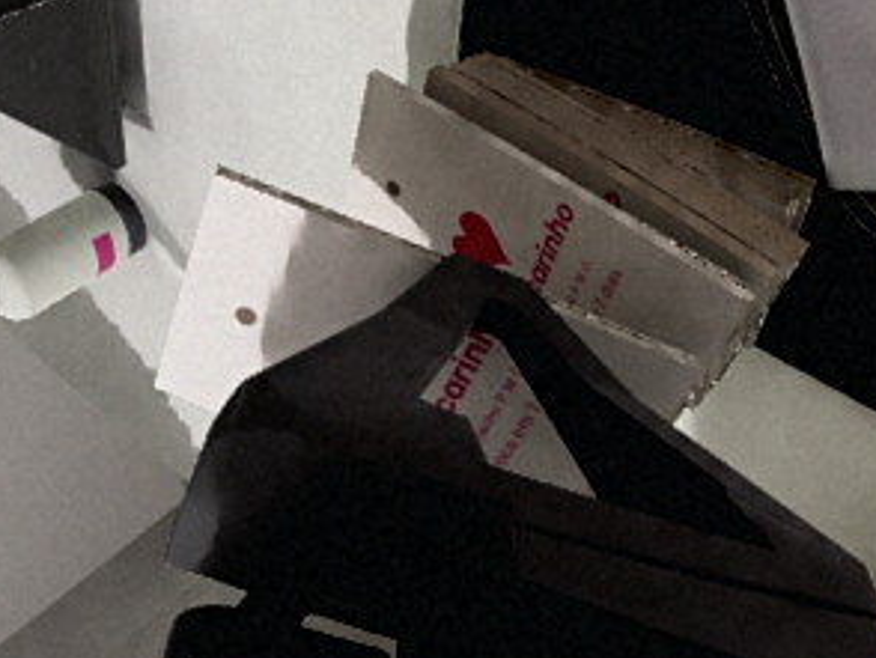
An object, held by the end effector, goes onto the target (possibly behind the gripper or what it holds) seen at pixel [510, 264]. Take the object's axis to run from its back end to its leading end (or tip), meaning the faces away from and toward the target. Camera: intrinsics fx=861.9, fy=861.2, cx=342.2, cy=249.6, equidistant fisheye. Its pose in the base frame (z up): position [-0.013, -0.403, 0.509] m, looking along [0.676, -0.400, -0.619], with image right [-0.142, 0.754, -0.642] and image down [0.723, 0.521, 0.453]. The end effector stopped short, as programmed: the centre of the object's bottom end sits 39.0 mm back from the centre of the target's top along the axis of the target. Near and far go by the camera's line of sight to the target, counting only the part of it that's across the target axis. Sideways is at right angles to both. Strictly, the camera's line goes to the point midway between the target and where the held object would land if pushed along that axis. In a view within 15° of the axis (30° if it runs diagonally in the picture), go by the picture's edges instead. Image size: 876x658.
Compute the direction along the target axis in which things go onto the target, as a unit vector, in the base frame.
[0.00, 0.00, -1.00]
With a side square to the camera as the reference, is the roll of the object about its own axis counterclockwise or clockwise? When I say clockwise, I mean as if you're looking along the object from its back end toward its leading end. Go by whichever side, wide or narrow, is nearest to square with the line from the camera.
clockwise
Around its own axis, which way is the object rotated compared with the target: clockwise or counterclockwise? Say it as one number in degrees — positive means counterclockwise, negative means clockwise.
-5.2
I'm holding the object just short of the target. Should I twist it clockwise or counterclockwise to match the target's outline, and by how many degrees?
Counterclockwise, 5.2 degrees.
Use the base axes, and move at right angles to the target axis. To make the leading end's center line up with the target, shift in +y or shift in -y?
-y
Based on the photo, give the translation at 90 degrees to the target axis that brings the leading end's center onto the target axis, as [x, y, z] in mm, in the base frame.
[1.3, -3.8, 0.0]
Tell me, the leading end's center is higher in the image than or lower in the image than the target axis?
lower
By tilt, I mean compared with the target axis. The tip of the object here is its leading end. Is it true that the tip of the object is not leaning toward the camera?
Yes
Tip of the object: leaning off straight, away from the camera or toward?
Away
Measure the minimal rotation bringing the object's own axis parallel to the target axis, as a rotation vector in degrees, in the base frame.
[27, 13, 0]
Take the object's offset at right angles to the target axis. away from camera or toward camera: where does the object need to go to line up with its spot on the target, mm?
away from camera, 2.5 mm
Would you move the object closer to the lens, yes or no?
No
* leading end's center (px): (416, 372)
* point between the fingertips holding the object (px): (432, 383)
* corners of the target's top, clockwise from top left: (366, 70), (743, 297), (641, 451), (334, 239)
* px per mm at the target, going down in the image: 4.8
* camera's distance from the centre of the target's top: 18.1 cm
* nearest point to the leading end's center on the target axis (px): (398, 365)
